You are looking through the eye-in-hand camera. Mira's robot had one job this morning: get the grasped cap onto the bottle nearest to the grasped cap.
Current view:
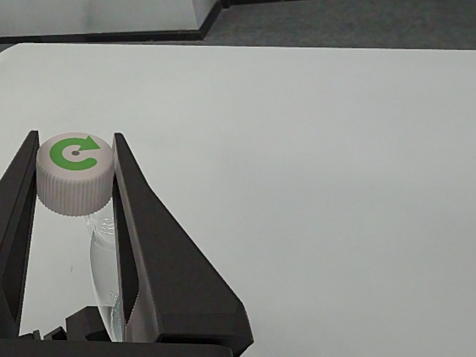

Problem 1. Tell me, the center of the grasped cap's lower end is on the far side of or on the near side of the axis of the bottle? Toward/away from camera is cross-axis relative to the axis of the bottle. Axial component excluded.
Near side
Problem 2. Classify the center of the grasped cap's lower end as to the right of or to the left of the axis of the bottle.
Left
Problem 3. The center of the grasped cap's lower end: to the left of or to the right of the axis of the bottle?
Left
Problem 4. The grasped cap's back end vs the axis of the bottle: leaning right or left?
Right
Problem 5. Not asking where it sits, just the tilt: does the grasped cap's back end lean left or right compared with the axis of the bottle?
Right
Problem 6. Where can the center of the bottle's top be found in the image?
(110,192)
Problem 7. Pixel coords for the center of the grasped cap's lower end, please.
(74,186)
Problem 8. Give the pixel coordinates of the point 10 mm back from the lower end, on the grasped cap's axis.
(75,167)
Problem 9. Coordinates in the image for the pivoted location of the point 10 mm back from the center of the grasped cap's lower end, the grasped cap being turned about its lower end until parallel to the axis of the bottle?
(65,169)
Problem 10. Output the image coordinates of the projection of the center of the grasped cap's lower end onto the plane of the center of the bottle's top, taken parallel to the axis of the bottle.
(85,207)
